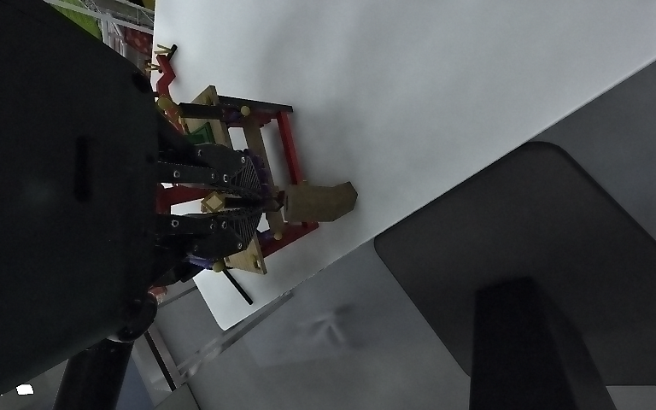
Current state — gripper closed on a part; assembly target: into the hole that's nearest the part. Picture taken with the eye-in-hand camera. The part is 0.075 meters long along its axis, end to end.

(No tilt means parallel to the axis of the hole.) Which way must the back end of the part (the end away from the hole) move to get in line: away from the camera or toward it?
Away from the camera
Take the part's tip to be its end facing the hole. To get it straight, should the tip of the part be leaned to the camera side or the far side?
Lean it 9° to the camera side.
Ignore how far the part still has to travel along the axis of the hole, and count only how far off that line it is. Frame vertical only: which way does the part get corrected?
Toward the top
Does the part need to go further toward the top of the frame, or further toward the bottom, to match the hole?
Further toward the top
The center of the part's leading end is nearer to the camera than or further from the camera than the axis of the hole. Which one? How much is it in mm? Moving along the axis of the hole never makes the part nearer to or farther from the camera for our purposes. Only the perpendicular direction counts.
Hard to tell from this view: somewhere between 17 mm nearer and 4 mm further. I'd look again from closer, or from another side.
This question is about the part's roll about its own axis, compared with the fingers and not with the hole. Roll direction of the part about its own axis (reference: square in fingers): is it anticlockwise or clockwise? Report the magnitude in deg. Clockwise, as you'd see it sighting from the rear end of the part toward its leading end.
Hard to tell from this view: probably between 17 deg clockwise and 15 deg anticlockwise. A closer look or another angle would help.
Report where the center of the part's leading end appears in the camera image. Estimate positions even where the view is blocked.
[283, 205]
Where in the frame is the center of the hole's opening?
[286, 203]
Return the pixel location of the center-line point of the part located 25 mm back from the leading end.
[259, 204]
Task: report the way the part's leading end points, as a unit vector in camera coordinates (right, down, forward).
[0.85, 0.03, 0.53]
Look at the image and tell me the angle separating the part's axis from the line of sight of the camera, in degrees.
70
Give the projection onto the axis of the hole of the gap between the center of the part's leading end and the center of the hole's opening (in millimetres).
3
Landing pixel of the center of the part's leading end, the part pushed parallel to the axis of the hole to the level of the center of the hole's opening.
[286, 205]
